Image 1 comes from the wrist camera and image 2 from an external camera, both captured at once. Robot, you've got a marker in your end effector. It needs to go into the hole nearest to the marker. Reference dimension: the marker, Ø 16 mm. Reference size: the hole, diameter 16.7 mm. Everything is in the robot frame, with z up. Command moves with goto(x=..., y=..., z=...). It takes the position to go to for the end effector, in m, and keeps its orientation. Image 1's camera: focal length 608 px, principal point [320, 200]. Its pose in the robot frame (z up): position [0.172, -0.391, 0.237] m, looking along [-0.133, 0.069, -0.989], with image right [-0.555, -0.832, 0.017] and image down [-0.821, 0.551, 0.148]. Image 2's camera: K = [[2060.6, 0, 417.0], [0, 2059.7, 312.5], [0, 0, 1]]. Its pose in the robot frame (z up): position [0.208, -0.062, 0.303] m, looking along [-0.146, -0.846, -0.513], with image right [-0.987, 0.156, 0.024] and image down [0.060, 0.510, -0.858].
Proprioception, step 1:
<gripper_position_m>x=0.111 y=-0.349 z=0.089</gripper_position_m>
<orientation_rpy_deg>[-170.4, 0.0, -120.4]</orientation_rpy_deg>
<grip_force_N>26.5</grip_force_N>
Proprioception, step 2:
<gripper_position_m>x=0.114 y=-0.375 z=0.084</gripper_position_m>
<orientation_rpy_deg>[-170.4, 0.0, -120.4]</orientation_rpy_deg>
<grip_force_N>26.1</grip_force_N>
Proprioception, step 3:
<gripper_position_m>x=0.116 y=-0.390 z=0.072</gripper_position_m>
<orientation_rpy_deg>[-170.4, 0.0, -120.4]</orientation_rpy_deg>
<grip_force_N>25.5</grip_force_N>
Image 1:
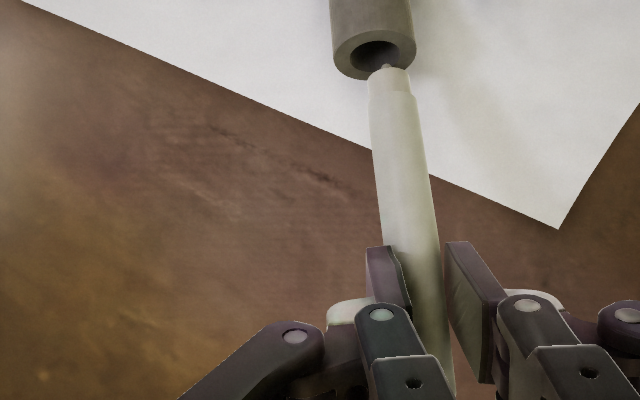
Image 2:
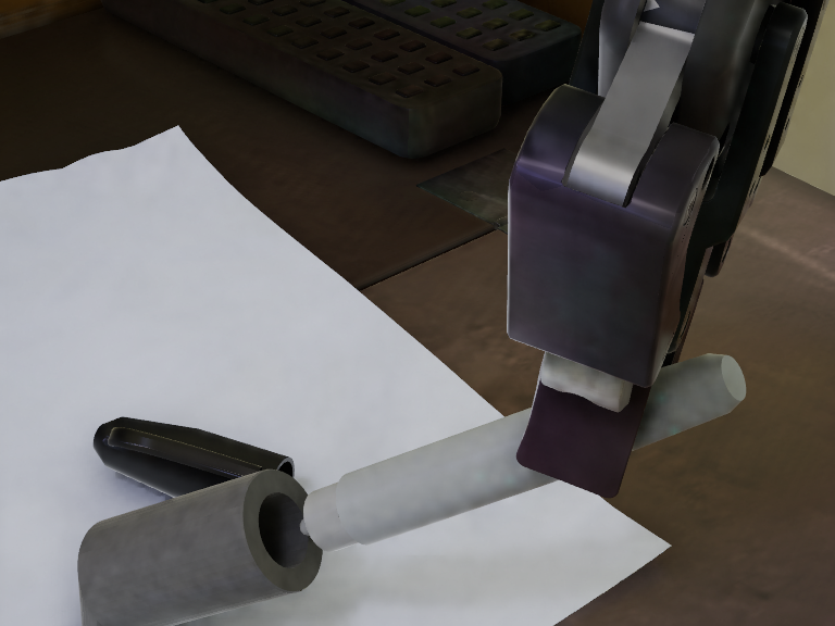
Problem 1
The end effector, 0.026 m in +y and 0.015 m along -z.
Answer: goto(x=0.116, y=-0.364, z=0.057)

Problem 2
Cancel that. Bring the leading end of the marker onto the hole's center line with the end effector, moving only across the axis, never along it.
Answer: goto(x=0.119, y=-0.388, z=0.074)

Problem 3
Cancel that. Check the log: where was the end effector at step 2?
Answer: x=0.114 y=-0.375 z=0.084
